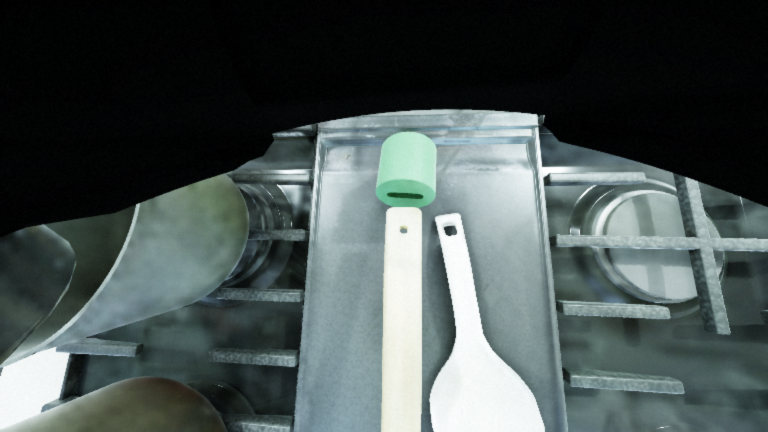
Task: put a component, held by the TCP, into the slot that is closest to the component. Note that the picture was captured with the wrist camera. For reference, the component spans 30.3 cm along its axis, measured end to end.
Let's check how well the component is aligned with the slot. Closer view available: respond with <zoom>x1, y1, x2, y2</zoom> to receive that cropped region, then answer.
<zoom>310, 160, 480, 330</zoom>
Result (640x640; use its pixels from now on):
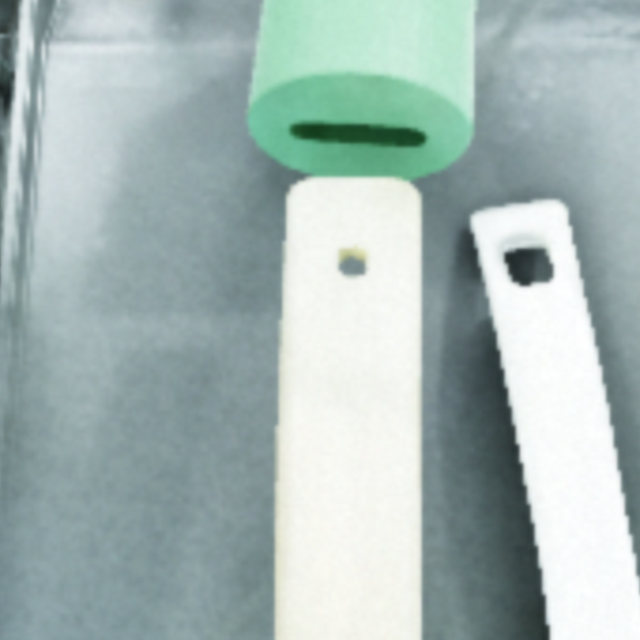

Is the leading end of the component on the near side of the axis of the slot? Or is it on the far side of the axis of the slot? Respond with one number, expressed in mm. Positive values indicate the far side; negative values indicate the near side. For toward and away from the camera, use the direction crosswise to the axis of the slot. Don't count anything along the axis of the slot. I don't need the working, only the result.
-0.1

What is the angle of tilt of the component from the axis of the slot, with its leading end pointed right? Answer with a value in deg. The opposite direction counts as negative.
-4
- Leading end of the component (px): (353, 183)
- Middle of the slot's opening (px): (357, 134)
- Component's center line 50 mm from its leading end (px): (352, 437)
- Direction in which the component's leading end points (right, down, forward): [0.04, -0.92, 0.40]
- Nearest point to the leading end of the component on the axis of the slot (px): (353, 183)
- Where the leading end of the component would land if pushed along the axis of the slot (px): (357, 133)
